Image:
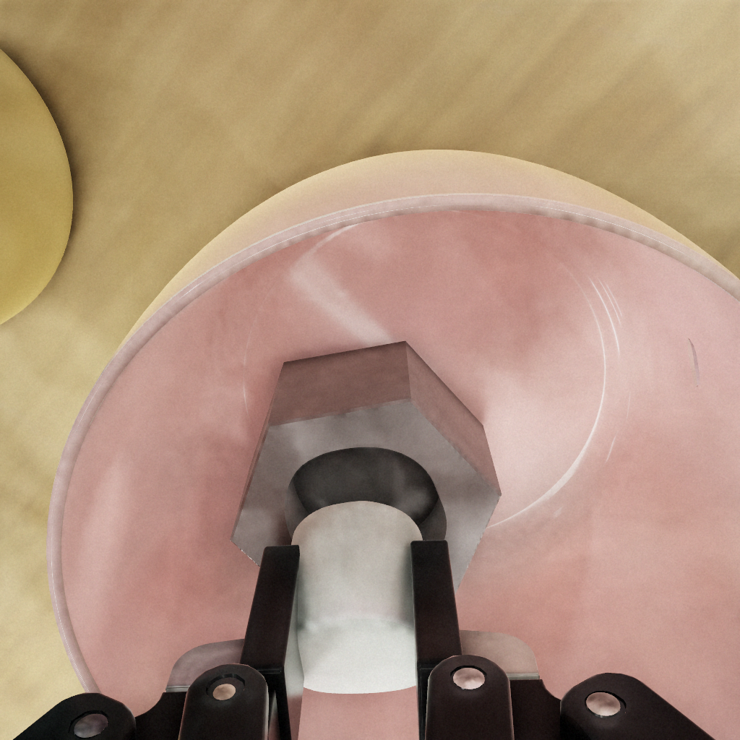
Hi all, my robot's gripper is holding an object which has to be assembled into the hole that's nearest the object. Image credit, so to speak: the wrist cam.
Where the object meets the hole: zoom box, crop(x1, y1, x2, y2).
crop(150, 290, 560, 700)
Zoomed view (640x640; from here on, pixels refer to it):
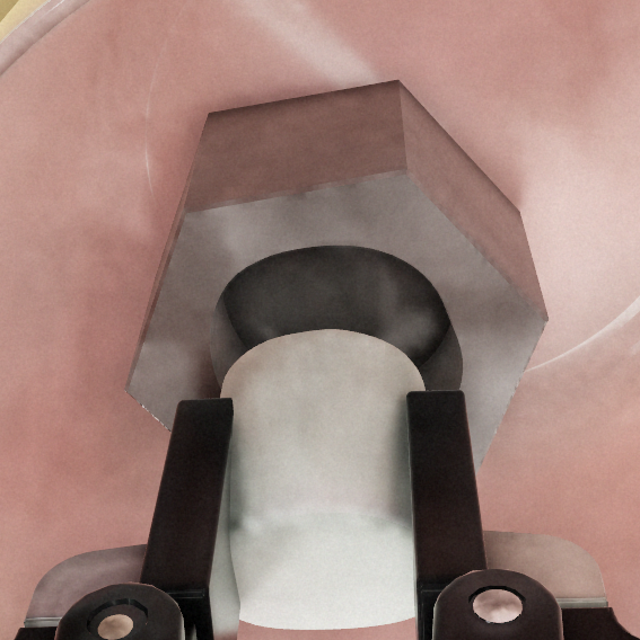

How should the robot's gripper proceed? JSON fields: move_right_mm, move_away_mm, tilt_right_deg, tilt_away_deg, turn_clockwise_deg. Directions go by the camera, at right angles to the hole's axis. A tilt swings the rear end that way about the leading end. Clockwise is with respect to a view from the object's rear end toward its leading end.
{"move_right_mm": 0.9, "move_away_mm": -2.5, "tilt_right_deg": -1, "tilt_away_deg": -19, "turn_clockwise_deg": 0}

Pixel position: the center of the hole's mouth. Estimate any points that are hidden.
[333, 357]

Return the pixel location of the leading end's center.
[326, 388]

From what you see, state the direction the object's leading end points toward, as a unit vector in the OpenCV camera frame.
[-0.01, -0.66, 0.75]

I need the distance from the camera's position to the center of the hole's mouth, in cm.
18.4 cm

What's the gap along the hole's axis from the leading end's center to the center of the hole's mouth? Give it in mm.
3.9 mm

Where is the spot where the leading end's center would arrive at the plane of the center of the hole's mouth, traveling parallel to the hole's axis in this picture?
[326, 372]

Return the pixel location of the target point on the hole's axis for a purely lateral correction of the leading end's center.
[333, 373]

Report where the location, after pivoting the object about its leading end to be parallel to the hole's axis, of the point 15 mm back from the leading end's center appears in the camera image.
[324, 456]
